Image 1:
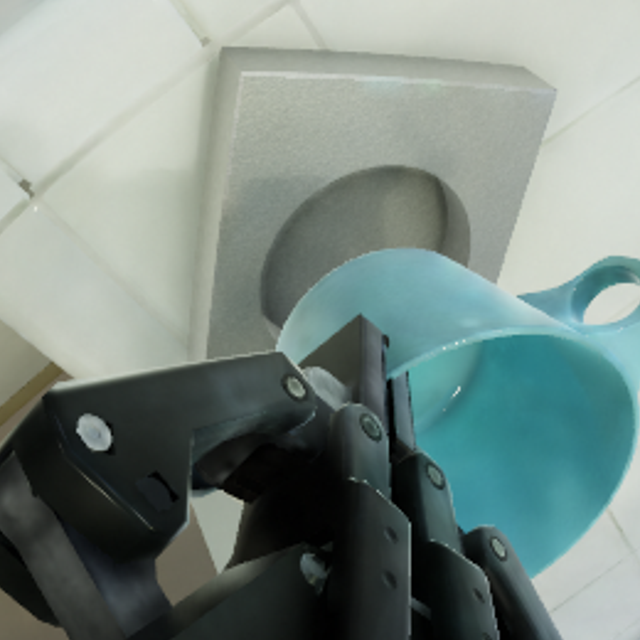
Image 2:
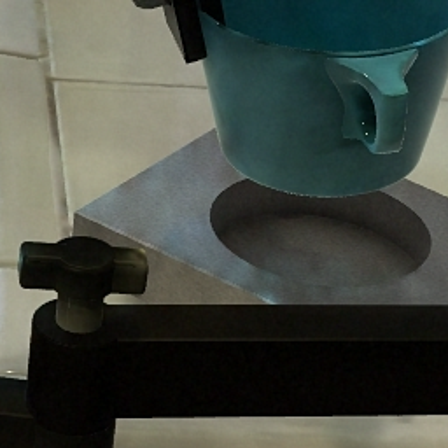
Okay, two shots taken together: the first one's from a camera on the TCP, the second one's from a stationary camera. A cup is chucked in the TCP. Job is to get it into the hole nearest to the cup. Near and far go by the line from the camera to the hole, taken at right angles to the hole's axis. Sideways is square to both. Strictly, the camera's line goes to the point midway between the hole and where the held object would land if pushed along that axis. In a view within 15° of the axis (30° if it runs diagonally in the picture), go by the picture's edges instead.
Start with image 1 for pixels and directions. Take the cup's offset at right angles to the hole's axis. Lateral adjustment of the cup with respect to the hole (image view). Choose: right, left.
Right

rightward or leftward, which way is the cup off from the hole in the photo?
leftward

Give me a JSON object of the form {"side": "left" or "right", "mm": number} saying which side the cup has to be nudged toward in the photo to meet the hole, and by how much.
{"side": "right", "mm": 10.9}

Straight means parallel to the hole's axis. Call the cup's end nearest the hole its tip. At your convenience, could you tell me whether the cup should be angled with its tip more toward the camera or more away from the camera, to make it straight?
Toward

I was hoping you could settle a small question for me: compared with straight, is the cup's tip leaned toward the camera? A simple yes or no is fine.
No

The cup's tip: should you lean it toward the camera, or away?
toward

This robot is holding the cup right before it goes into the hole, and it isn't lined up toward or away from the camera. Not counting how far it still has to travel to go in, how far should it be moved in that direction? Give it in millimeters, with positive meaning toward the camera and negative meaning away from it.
-6.2 mm

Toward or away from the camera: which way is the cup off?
Toward the camera
